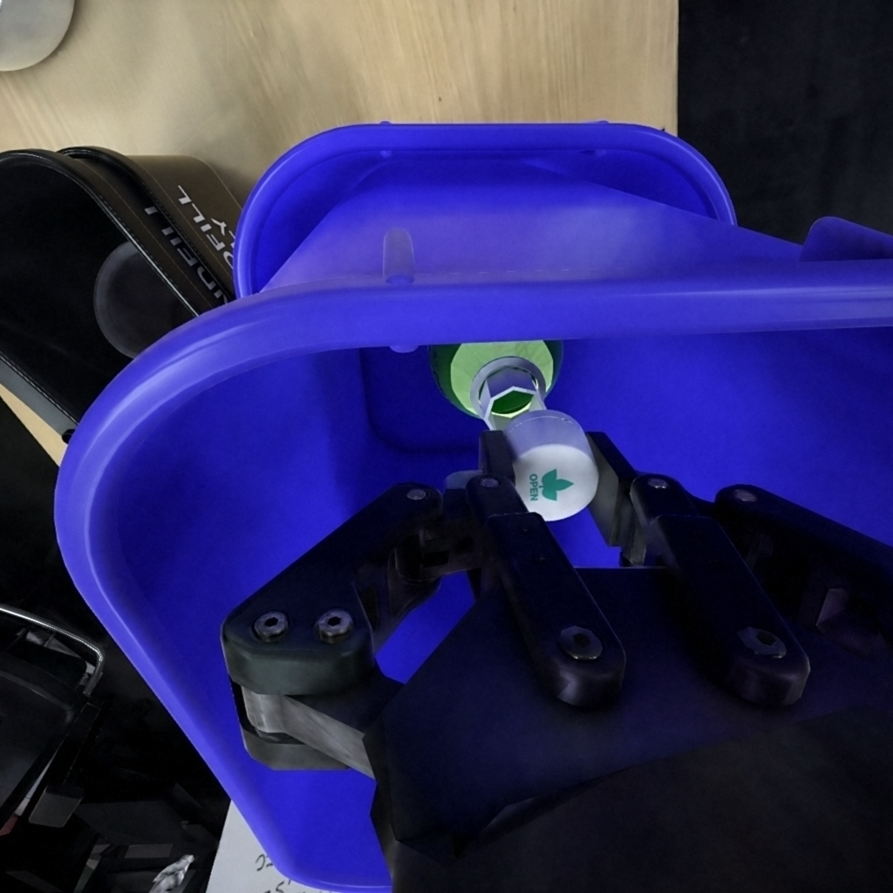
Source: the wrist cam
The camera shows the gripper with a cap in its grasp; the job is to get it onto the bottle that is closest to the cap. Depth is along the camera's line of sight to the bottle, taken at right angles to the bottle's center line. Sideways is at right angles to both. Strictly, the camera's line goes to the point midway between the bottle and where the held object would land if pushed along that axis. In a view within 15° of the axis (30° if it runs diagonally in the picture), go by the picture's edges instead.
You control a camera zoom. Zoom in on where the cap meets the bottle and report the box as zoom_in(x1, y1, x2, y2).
zoom_in(450, 330, 650, 530)
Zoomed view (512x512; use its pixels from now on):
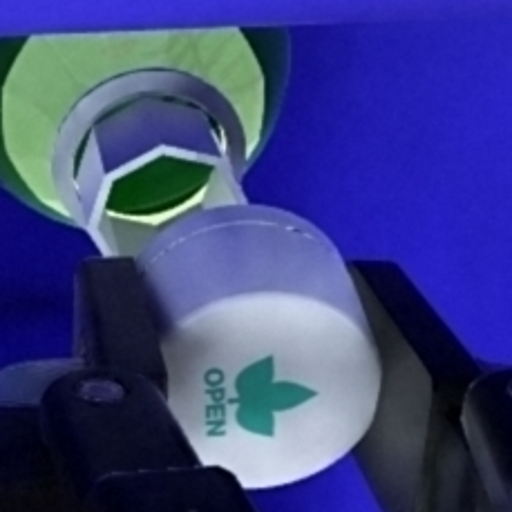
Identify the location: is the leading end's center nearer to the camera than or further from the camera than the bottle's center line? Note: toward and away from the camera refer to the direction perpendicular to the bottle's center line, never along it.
Nearer
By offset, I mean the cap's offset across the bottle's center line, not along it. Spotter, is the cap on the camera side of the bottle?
Yes
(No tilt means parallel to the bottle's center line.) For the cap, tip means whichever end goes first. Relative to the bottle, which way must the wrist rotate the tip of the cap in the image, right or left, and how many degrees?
Left, 3 degrees
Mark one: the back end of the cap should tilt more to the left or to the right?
right
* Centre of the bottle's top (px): [167, 217]
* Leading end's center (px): [233, 301]
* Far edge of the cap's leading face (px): [261, 385]
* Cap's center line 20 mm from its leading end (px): [257, 394]
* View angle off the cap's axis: 35 degrees
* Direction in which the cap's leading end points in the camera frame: [0.02, -0.56, 0.83]
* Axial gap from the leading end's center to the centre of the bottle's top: 2.88 cm
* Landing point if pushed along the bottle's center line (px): [195, 197]
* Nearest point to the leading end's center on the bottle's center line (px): [201, 323]
